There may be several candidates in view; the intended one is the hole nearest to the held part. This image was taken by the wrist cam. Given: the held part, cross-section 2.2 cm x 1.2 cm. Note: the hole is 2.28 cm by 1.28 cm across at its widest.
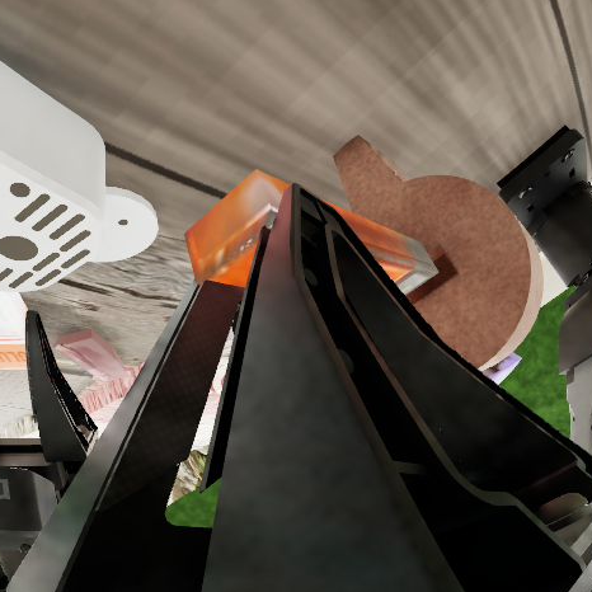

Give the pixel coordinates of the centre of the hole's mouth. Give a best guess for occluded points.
(422, 277)
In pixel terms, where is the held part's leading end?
(402, 276)
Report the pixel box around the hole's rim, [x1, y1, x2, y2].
[388, 243, 458, 310]
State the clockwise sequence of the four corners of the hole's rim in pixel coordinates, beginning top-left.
(388, 280), (439, 243), (458, 273), (404, 310)
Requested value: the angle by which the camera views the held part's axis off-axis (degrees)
25
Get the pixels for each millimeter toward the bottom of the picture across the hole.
2.9
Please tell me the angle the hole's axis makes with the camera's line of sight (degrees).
23
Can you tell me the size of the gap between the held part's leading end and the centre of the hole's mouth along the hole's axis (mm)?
12.5
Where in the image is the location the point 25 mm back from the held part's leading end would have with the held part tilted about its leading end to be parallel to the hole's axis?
(365, 265)
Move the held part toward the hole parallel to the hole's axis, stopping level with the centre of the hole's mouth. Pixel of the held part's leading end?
(417, 280)
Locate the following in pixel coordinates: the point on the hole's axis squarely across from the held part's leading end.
(408, 272)
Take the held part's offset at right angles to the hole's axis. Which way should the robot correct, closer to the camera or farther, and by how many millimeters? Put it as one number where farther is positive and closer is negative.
-1.4 mm
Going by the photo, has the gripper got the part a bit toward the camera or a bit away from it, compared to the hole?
A bit away from the camera, 1.4 mm.
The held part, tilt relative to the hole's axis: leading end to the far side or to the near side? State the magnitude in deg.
0°
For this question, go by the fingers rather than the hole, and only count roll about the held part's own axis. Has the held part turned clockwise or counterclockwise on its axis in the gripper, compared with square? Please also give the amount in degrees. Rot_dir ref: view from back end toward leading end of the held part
1° counterclockwise
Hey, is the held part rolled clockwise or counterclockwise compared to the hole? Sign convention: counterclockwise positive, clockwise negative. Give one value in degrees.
0
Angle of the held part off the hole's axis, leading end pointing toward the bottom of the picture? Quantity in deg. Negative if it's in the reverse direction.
-1
